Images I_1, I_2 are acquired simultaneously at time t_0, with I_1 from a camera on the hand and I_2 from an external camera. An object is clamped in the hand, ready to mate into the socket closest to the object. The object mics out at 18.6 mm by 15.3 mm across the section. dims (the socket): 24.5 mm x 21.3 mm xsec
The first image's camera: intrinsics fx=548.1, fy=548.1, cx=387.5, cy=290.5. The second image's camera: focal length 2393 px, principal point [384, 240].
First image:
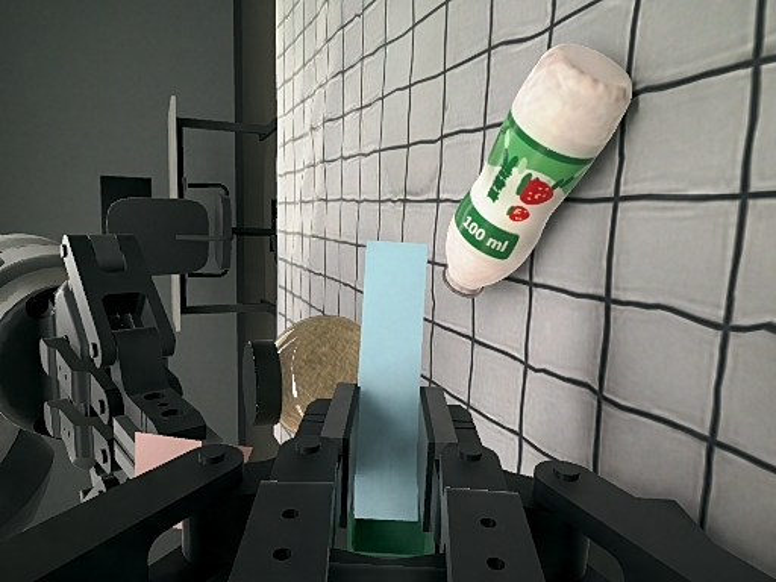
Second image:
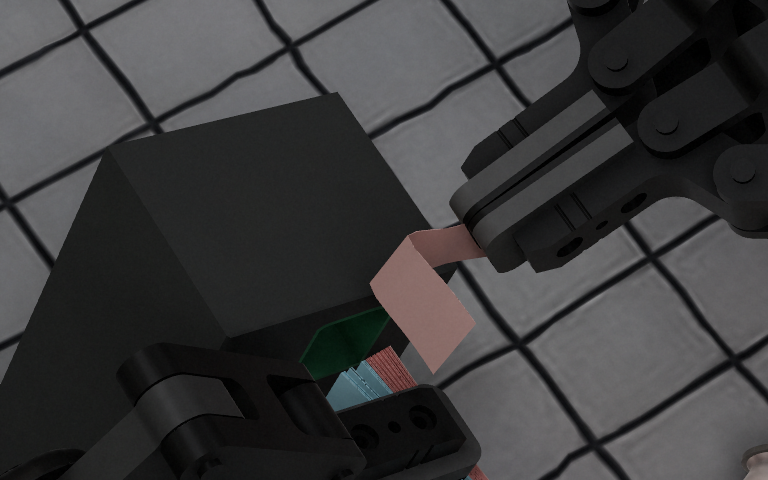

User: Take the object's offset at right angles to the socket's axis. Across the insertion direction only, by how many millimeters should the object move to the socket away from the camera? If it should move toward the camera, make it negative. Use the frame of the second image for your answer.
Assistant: +5.6 mm
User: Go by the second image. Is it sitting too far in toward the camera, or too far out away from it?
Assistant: Too far in toward the camera
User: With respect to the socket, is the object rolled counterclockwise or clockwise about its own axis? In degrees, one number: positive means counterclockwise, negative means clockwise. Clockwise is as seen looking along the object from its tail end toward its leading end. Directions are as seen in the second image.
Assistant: 0
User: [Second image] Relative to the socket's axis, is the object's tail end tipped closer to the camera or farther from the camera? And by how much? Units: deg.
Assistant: 7° farther
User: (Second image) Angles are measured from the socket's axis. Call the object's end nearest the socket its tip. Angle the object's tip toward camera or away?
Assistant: away
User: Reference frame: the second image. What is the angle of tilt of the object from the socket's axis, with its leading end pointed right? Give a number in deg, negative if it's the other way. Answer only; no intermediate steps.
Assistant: -9
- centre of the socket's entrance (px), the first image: [392, 530]
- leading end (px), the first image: [384, 508]
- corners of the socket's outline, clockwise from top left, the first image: [353, 507], [431, 511], [437, 556], [349, 551]
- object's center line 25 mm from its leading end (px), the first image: [388, 420]
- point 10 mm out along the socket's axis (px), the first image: [395, 499]
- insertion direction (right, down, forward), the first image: [-0.06, 0.98, 0.19]
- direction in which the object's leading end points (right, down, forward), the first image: [-0.05, 1.00, 0.00]
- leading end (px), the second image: [350, 379]
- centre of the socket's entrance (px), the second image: [340, 346]
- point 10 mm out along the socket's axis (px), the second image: [363, 381]
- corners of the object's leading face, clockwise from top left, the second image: [342, 370], [388, 343], [359, 388], [314, 416]
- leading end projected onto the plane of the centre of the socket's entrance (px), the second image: [327, 344]
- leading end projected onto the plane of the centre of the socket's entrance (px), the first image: [382, 540]
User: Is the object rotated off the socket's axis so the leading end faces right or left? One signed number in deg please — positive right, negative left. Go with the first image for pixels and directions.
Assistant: 1
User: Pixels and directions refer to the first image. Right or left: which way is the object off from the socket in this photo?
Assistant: It's off to the left.
